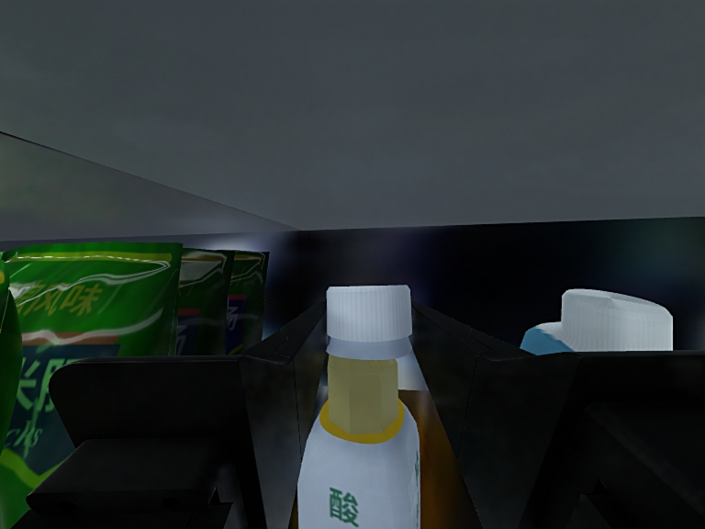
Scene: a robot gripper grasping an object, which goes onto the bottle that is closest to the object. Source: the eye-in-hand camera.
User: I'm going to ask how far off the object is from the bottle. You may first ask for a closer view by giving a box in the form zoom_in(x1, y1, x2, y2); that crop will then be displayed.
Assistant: zoom_in(290, 290, 440, 440)
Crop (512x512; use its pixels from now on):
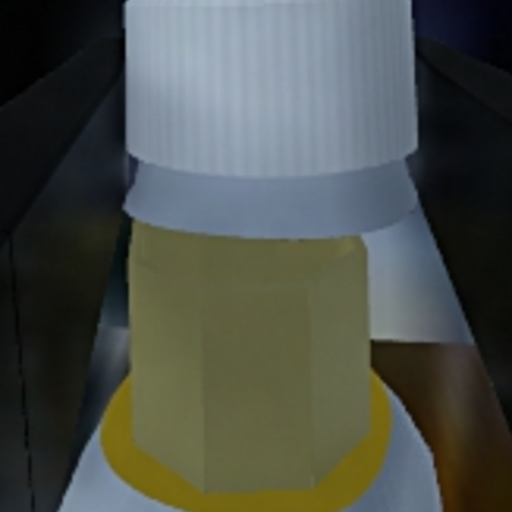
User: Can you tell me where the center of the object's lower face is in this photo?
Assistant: [271, 193]
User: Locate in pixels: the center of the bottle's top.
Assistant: [245, 232]
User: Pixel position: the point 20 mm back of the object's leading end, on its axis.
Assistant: [267, 34]
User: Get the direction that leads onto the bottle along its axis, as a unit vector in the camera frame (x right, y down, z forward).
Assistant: [0.02, 1.00, 0.04]
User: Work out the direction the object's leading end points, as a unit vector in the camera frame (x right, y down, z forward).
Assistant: [0.02, 1.00, -0.09]
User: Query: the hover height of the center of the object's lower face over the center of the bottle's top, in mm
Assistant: 5.2 mm
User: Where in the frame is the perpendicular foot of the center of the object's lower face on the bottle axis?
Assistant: [244, 192]
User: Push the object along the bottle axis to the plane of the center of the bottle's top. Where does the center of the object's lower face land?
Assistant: [272, 233]
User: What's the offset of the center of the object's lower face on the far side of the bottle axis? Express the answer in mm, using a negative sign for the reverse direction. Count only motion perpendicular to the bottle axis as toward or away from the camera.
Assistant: -0.3
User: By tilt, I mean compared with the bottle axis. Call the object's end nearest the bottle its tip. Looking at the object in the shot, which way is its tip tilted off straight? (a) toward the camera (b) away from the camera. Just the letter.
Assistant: a
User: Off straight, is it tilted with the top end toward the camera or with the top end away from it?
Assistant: Top away
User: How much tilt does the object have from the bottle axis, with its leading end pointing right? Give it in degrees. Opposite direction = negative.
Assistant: 0
